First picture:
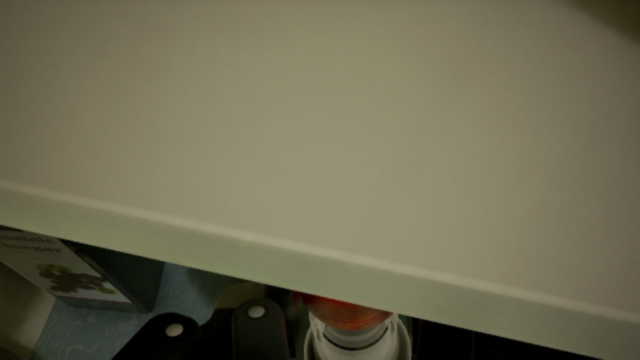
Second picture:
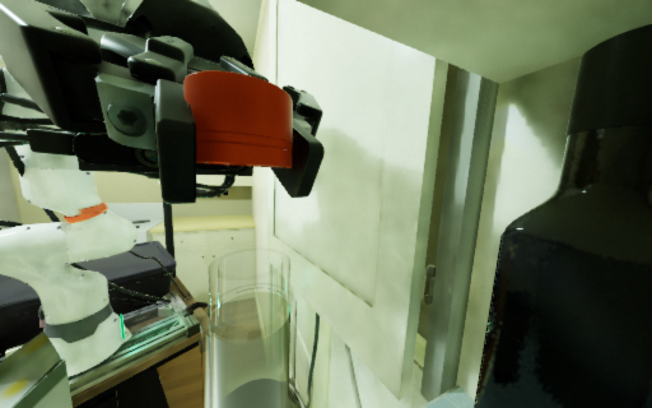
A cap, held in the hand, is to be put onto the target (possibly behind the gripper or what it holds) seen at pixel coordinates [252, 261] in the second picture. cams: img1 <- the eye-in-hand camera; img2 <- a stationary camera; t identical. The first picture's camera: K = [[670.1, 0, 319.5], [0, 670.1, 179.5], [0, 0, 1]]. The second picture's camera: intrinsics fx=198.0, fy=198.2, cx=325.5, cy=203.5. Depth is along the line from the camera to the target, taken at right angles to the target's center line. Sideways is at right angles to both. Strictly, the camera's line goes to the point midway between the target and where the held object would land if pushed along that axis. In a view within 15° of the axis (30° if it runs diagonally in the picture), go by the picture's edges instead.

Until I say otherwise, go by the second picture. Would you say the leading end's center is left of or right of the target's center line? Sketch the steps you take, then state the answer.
Leading end at [244, 165], target at [252, 261]
Gap along the axis ≈ 32.7 mm
Pushed straight on, it lands at [245, 258]
Its miss has a component of 6.7 px left
Scale that way ≈ 3.05 px/mm
Offset = 6.7 / 3.05 = 2.2 mm
Final answer: left
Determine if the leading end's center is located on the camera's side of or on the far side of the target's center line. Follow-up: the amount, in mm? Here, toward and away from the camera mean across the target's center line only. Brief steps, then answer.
The second picture: leading end at [244, 165], target at [252, 261]
The first picture: leading end at [352, 276], target at [351, 297]
Let g be the gap along the axis, d the offset away from the second picture's camera, and s the offset to the right in the second picture
s ≈ -2.2 mm
In the second picture it looks 31.5 mm out along the axis: 0.92 g + 0.39 d + 0.01 s = 31.5
In the first picture it looks 5.8 mm out along the axis: 0.3 g - 0.89 d + 0.34 s = 5.8
Solving: g = 32.7 mm, d = 3.7 mm
Final answer: far side, 3.7 mm
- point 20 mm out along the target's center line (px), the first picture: [349, 277]
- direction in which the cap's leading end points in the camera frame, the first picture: [0.06, 0.48, 0.88]
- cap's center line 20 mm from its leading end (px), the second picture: [243, 102]
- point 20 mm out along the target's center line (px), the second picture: [251, 204]
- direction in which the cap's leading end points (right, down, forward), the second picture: [-0.05, 0.99, 0.16]
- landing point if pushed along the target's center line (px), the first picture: [355, 309]
